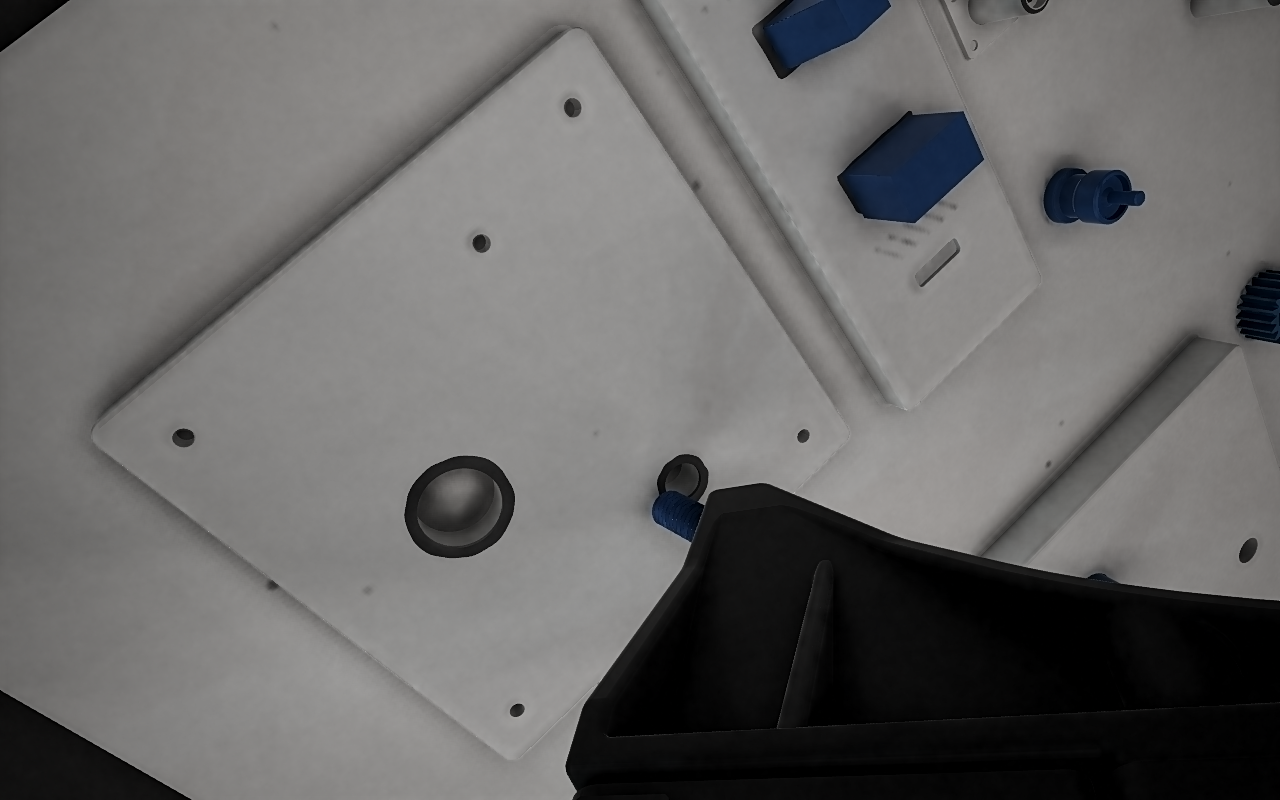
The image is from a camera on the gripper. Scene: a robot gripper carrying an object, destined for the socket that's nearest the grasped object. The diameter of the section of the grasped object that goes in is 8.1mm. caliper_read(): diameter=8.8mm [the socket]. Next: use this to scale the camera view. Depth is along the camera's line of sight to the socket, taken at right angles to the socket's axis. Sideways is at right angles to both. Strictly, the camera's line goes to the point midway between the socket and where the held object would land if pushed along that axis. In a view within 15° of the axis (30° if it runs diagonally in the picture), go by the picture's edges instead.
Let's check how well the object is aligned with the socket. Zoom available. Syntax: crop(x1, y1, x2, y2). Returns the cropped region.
crop(580, 430, 730, 580)
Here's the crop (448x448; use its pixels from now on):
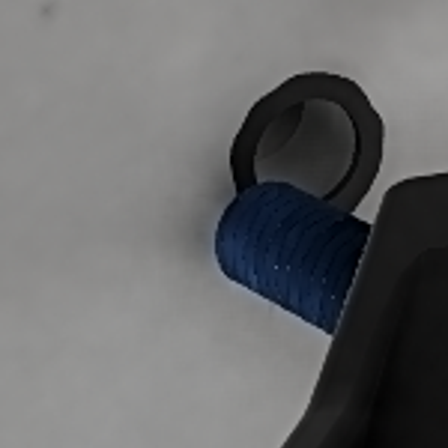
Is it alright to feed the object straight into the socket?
No. Swing the object's rear end 10 deg down in the image and 7 deg towards the camera, pivoting on its leading end. Move the object 6.6 mm up in the image and 1.3 mm away from the camera. Then slide it straight in.
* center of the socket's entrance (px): (308,155)
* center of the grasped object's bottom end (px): (258,230)
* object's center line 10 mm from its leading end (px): (343,273)
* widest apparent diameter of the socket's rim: 118 px
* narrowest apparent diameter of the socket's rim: 97 px
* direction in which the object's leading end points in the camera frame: [-0.57, -0.19, 0.80]
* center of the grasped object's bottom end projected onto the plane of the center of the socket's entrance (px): (238,212)
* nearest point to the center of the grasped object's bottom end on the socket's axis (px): (328,171)
